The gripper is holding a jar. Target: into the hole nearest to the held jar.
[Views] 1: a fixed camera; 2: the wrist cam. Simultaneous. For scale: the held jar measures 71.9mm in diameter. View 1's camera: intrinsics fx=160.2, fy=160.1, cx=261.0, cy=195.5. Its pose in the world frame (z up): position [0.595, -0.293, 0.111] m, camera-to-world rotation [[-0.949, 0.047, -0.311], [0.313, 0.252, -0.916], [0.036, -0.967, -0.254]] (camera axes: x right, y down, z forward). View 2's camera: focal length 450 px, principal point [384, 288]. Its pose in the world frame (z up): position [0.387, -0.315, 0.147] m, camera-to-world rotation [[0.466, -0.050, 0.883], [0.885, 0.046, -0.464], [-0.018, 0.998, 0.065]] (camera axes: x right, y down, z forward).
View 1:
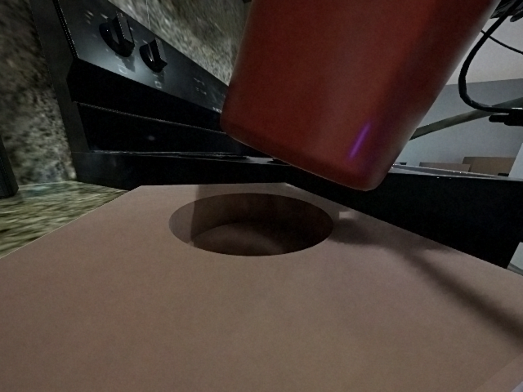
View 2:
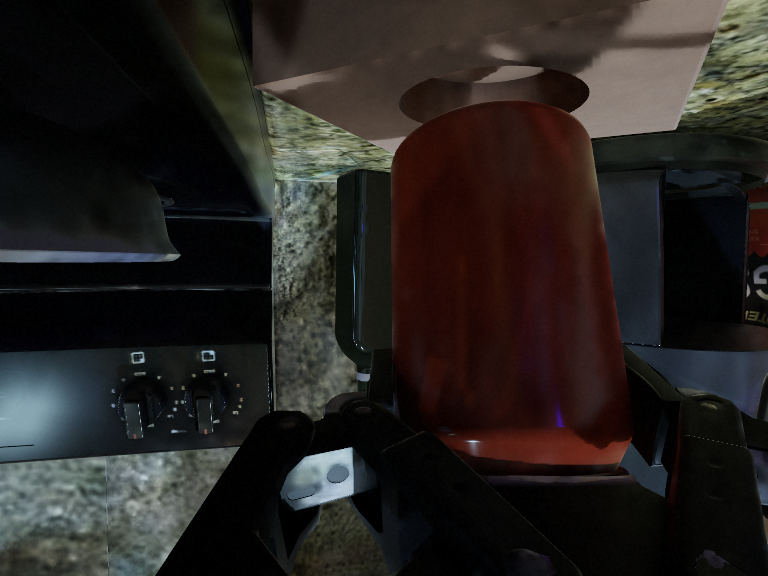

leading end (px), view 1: [291, 160]
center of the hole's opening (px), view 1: [253, 210]
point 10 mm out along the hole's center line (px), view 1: [253, 191]
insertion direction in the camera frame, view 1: [-0.04, 0.97, 0.25]
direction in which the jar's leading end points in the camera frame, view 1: [-0.36, 0.88, 0.31]
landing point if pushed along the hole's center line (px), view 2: [488, 88]
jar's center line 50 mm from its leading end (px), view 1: [347, 35]
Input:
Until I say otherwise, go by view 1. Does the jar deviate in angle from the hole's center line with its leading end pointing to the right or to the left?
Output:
left
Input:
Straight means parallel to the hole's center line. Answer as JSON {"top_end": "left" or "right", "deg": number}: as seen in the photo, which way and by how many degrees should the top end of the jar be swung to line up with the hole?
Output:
{"top_end": "left", "deg": 20}
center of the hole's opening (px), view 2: [489, 104]
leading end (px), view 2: [485, 158]
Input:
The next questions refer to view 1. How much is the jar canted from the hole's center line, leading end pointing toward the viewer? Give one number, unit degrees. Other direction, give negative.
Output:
-3
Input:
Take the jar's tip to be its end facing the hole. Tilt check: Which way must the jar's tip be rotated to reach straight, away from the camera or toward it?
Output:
The tip must be rotated 3° toward the camera.
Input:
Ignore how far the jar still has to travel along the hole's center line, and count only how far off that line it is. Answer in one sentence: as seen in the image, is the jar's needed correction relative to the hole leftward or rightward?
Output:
Its needed correction is leftward.
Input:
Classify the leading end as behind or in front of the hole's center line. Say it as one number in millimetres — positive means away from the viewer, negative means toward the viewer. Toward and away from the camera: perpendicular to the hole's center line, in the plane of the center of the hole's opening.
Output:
3
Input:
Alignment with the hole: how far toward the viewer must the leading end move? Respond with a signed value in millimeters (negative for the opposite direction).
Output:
3
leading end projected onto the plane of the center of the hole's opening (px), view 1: [287, 210]
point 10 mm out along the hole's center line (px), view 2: [489, 129]
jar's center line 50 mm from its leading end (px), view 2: [495, 285]
